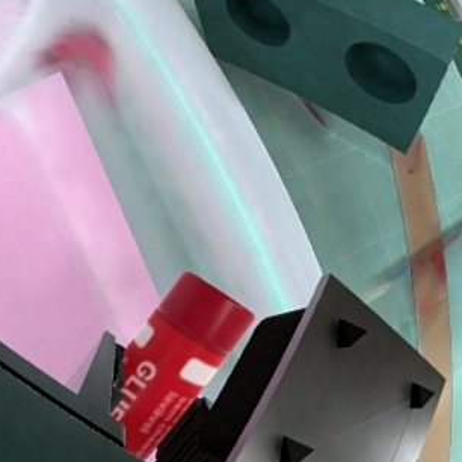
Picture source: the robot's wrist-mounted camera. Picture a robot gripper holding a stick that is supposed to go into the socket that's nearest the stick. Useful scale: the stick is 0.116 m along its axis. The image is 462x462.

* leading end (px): (221, 292)
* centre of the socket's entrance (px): (380, 74)
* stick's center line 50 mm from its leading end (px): (133, 421)
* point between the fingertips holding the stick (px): (139, 396)
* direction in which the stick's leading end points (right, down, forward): [0.55, -0.84, -0.06]

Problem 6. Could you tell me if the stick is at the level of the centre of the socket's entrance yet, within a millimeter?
no
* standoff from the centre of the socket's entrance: 98.4 mm
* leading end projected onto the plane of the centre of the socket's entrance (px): (367, 66)

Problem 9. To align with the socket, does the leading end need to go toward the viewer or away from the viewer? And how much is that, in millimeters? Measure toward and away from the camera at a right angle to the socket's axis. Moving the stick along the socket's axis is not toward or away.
toward, 0.3 mm

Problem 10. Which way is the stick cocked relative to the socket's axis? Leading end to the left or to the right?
left

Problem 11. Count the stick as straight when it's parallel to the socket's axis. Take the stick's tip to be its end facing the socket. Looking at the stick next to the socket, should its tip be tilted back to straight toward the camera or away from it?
Its tip should be tilted back away from the camera.

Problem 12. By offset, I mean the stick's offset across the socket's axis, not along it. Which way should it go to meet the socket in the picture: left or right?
Right
